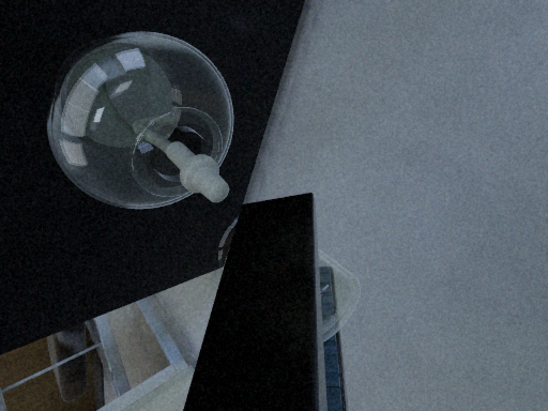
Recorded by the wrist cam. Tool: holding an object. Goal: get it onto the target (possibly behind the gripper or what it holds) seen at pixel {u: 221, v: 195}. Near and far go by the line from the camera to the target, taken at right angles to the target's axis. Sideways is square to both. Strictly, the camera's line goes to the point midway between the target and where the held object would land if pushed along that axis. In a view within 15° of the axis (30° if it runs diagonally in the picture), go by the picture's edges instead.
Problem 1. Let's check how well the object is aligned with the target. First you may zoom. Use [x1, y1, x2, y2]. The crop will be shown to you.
[180, 170, 310, 300]
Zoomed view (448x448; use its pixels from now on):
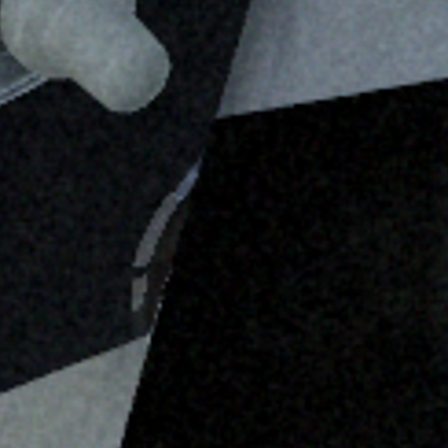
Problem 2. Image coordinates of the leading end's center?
[268, 252]
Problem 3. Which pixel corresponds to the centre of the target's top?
[144, 86]
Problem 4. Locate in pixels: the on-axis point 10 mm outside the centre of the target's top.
[192, 132]
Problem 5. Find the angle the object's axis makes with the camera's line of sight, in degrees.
46.7
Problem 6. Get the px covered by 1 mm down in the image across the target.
8.2
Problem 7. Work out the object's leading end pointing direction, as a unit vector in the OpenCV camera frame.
[-0.57, -0.40, 0.71]
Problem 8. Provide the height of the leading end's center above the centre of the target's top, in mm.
26.8
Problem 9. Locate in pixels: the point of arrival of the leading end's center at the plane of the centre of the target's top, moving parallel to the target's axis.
[135, 117]
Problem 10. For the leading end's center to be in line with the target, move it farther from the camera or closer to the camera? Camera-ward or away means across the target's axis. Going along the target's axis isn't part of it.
Closer
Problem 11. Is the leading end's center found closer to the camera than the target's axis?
No
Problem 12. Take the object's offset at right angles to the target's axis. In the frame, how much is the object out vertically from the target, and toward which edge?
3.5 mm, toward the bottom edge
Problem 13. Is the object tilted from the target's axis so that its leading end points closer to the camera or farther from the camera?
Farther
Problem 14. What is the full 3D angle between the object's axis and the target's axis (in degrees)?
15.6
